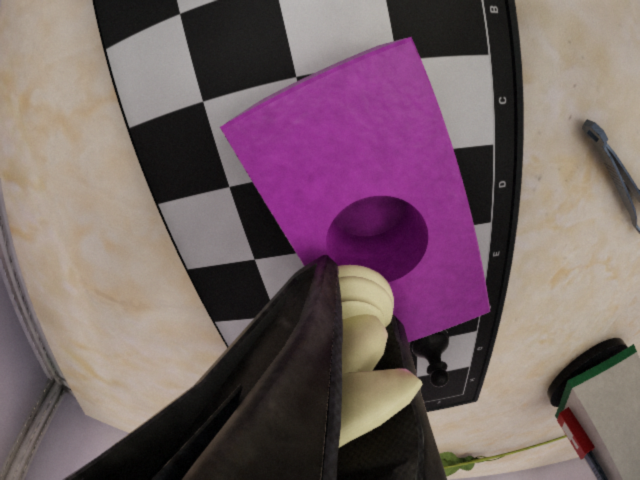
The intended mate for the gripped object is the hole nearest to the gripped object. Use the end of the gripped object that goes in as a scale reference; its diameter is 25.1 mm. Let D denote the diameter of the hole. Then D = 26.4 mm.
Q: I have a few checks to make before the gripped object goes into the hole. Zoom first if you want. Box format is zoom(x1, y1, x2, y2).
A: zoom(200, 120, 560, 480)
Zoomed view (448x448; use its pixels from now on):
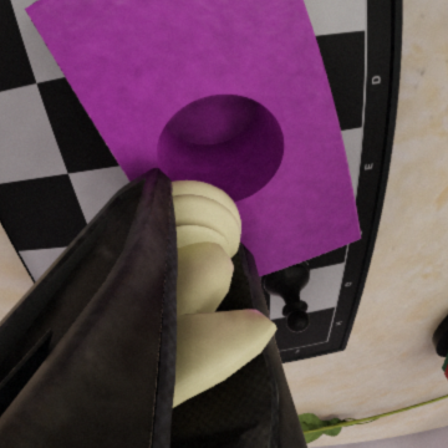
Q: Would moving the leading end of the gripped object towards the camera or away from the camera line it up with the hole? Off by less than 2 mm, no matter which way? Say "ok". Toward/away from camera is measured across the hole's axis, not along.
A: Towards
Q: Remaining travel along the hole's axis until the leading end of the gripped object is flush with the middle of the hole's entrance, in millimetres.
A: 2.6 mm
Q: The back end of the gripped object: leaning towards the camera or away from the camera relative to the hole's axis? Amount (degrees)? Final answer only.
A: Towards, 2°
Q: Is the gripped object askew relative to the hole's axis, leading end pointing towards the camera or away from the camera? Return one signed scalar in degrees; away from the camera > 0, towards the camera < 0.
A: +2
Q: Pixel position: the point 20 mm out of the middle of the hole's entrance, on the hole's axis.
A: (236, 218)
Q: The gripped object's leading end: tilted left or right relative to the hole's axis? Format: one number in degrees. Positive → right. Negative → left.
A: -2
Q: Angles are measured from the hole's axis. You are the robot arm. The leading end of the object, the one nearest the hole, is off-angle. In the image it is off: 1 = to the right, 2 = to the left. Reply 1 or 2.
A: 2
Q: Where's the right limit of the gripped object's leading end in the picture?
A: (239, 216)
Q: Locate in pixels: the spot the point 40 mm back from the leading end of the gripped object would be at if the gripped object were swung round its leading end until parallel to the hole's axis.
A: (191, 394)
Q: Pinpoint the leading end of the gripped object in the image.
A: (183, 225)
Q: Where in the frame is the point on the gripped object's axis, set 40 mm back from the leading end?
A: (199, 390)
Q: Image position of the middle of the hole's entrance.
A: (221, 153)
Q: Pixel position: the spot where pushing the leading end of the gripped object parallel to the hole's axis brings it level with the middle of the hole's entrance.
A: (182, 217)
